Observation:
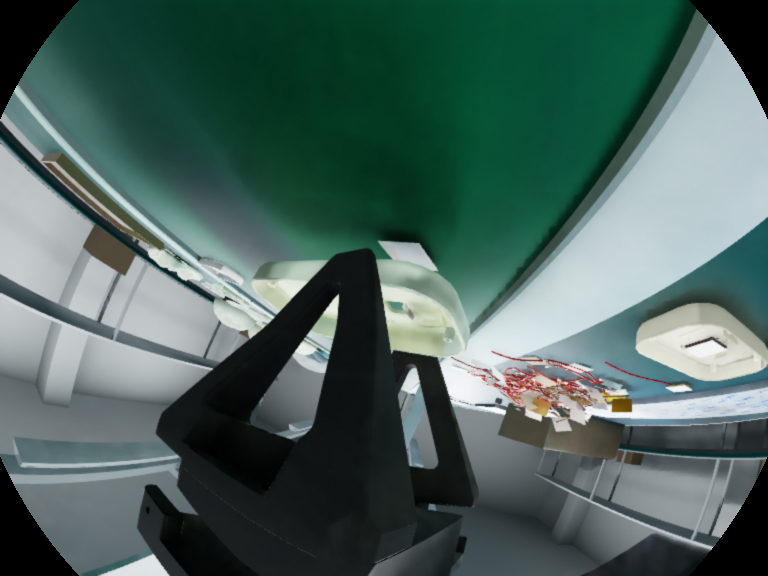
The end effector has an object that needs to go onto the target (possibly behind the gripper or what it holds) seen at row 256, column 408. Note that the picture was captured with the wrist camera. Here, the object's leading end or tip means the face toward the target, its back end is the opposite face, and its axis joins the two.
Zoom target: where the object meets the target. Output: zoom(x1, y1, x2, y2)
zoom(230, 110, 510, 390)
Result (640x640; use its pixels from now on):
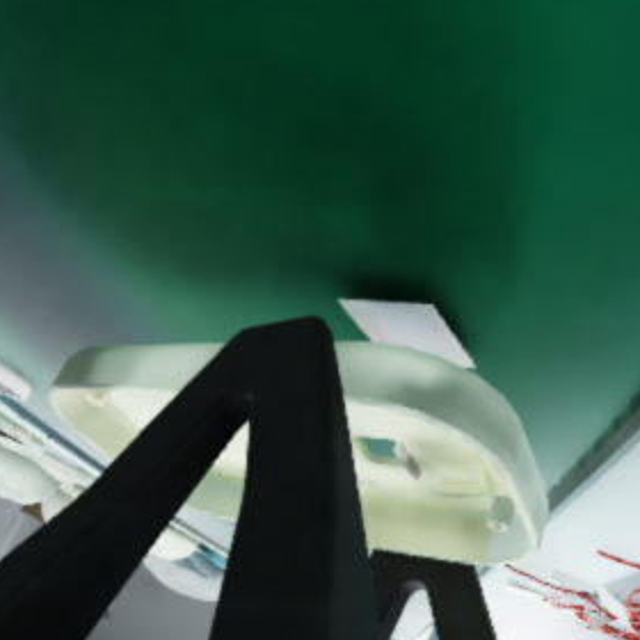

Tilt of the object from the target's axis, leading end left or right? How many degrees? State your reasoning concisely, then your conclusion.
Leading end at [284, 426]
10 mm back along its center line: [264, 472]
If it were straight, that would be at [263, 474]
The difference has a component of 0.7 px right
At about 5.44 px/mm, that's 0.7 / 5.44 = 0.1 mm
Its back end leans asin(0.1 / 10) = 1° that way, so its leading end points left
=> left, 1°

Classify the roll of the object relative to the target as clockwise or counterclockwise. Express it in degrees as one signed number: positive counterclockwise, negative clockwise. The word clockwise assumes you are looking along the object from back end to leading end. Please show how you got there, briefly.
Across its leading end, its midline runs from [123, 412] to [534, 446]
Matched to the target, that would run from [128, 415] to [532, 441]
So it's rolled about 2° clockwise
=> -2

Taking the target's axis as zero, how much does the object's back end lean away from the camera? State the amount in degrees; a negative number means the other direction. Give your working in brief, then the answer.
If it were straight, the object would be seen about 75° from end-on
It's seen about 67° from end-on
Its back end leans 75 - 67 = 8° toward the camera, so its leading end points away from the camera
=> -8

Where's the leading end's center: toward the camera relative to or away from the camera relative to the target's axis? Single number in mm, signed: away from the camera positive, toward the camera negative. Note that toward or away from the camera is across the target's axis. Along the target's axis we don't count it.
-1.5
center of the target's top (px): [407, 334]
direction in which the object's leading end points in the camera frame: [0.33, -0.83, 0.46]
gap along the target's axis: 28.3 mm
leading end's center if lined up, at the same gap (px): [357, 459]
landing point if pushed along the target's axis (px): [340, 302]
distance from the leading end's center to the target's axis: 15.2 mm
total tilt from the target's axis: 9°
